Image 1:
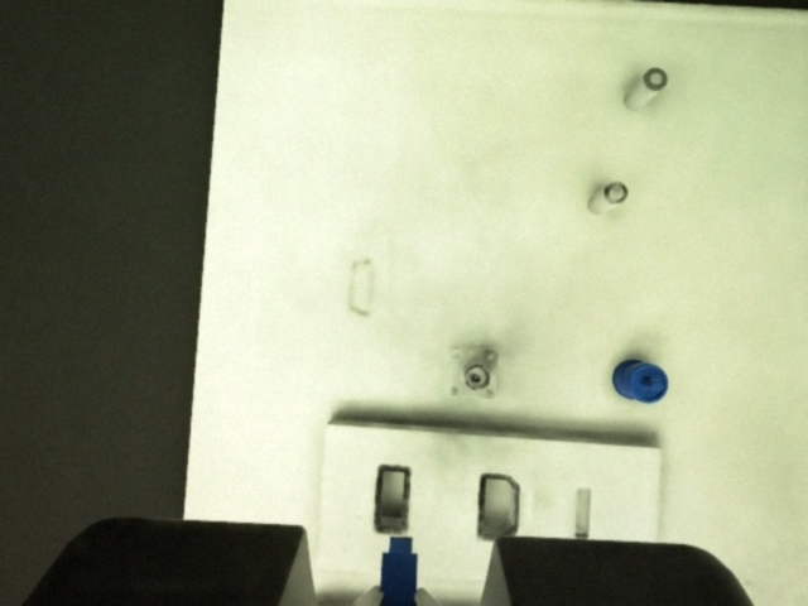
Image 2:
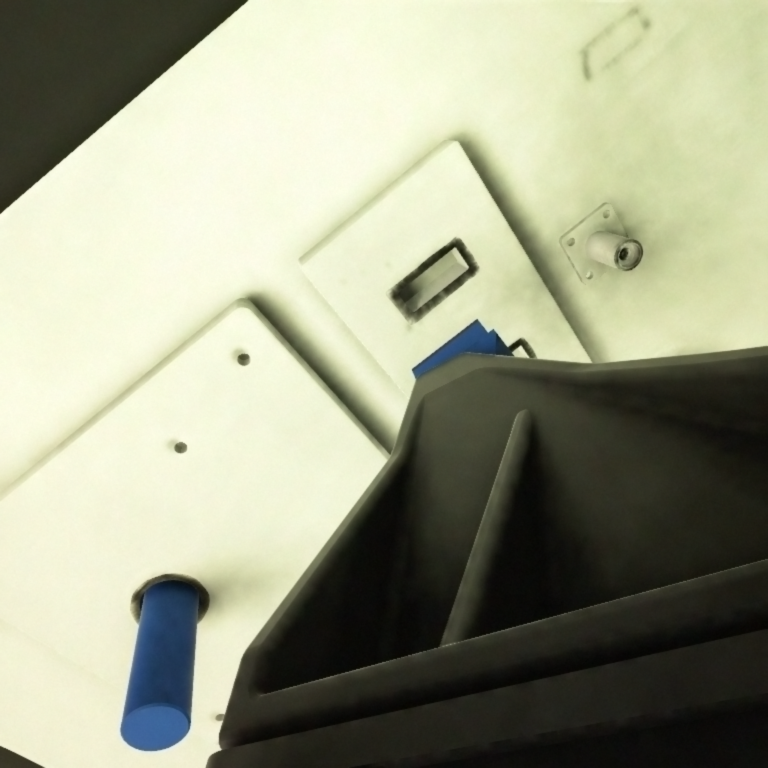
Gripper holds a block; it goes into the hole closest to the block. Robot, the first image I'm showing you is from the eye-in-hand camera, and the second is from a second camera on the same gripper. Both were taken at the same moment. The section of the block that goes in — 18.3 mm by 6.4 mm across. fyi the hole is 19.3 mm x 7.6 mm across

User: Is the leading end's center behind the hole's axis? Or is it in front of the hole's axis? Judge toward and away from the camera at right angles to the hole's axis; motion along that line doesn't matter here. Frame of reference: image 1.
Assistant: Behind
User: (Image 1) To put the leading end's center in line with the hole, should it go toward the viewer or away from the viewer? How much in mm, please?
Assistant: 9.3 mm toward
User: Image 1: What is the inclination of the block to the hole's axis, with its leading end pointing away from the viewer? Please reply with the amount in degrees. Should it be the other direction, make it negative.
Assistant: -7
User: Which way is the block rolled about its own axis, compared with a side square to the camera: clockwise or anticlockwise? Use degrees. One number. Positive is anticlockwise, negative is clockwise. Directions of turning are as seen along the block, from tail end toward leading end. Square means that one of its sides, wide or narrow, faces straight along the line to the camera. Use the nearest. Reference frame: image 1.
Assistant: 3
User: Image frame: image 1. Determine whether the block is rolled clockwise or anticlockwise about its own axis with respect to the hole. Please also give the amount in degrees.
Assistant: 3° anticlockwise
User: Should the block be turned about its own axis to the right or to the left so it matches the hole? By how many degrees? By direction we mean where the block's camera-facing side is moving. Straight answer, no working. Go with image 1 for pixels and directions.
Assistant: 3° right
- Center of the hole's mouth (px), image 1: (392, 499)
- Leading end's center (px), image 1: (400, 567)
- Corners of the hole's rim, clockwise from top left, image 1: (383, 470), (404, 472), (401, 528), (379, 526)
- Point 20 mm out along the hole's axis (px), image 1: (389, 520)
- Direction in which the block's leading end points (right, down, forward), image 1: [0.03, -0.09, 1.00]
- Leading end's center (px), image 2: (452, 354)
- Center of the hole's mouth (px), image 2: (434, 280)
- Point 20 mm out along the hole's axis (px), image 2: (460, 300)
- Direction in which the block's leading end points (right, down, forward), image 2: [-0.14, -0.46, 0.88]
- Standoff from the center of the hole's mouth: 29.7 mm
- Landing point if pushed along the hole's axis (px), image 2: (415, 316)
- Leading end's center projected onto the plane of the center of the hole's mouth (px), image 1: (403, 528)
